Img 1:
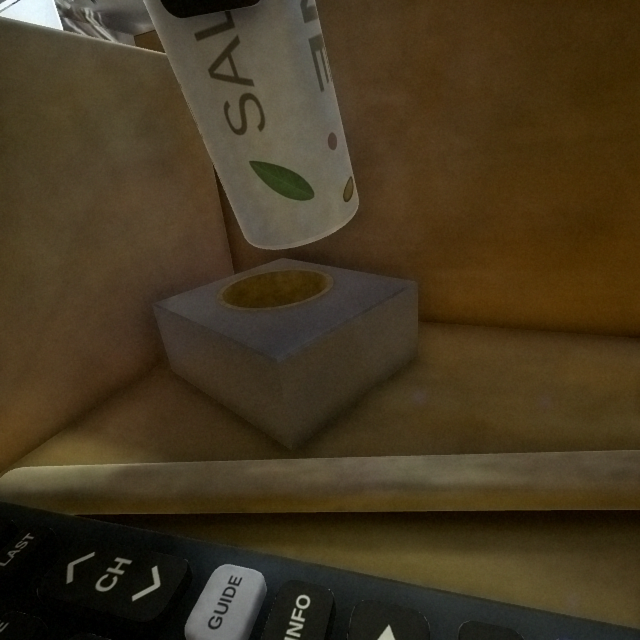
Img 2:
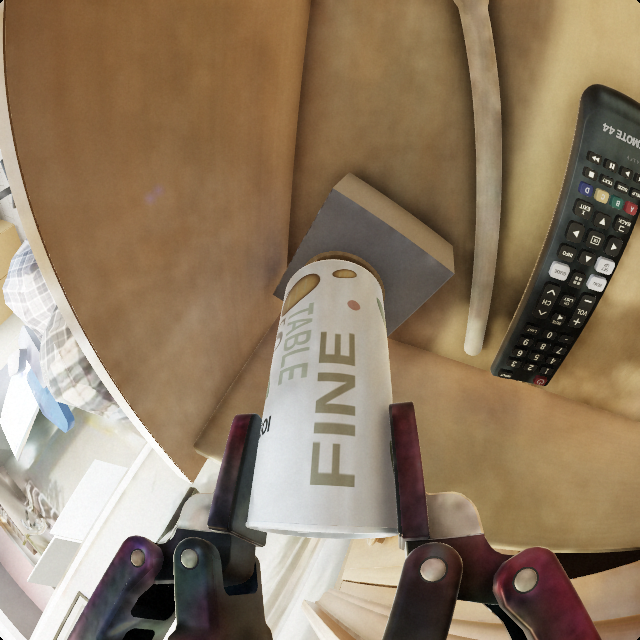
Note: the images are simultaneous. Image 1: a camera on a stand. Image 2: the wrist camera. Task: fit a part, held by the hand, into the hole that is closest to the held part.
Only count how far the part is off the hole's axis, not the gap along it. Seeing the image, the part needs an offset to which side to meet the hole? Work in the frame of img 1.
The left
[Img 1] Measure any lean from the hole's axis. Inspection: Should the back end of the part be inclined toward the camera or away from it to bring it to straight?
The back end should be inclined 12° away from the camera.
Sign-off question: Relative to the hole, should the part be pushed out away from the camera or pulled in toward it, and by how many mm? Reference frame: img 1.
Out away from the camera, 8.8 mm
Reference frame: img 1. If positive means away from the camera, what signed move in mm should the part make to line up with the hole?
+8.8 mm
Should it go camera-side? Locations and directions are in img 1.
No.
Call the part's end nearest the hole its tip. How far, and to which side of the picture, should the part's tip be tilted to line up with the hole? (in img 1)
11° to the left
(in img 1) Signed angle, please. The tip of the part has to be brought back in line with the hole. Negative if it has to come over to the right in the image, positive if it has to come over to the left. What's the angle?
11°
